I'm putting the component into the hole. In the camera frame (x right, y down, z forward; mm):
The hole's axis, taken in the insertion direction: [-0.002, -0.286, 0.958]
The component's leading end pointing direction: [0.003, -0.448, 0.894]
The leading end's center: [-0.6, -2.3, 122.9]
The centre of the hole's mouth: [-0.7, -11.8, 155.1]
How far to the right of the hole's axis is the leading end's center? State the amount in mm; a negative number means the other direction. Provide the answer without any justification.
0

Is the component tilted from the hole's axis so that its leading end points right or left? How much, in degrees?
0°

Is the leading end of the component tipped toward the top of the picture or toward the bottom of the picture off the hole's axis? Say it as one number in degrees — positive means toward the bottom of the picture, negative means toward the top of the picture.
-10
